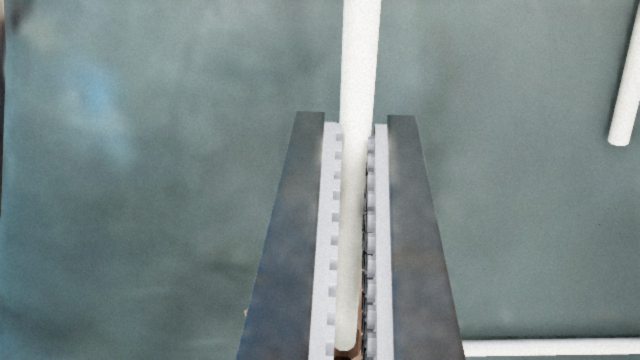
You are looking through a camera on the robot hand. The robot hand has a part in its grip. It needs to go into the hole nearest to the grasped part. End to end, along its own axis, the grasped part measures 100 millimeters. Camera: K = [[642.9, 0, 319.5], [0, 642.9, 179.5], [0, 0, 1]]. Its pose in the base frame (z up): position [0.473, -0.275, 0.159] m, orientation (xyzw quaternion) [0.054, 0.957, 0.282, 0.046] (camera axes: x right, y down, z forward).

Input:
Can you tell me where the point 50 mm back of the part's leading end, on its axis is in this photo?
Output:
[353, 162]
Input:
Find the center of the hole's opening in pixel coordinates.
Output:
[341, 341]
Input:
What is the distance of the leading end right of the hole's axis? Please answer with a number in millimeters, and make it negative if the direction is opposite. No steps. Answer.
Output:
0.5
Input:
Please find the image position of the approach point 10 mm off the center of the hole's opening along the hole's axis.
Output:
[341, 323]
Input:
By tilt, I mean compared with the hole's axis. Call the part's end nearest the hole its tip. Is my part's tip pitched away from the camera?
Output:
No.
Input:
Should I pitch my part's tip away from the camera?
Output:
Yes.
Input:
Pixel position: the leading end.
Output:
[343, 341]
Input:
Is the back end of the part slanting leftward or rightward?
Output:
It slants rightward.
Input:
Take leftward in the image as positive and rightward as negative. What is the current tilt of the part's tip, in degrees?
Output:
2°
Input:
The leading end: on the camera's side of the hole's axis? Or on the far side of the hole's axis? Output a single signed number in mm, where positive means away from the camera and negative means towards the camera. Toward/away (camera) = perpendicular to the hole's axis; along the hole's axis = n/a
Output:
-0.3
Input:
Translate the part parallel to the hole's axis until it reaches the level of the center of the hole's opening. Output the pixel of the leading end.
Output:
[343, 342]
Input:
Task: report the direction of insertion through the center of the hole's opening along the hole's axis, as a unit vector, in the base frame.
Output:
[0.11, 0.92, -0.37]
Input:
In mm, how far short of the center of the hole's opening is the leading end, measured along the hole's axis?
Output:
0.8 mm
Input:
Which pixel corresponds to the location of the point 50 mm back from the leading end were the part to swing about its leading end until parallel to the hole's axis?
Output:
[344, 223]
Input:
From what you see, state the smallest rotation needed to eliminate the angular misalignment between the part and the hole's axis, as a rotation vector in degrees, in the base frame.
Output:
[-15, 2, 1]
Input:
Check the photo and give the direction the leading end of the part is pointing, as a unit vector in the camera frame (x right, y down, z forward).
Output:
[-0.01, 0.78, 0.63]
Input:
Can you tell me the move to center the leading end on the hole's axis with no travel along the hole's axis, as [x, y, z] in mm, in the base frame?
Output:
[0.5, -0.2, -0.2]
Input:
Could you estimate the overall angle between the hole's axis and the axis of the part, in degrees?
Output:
16°
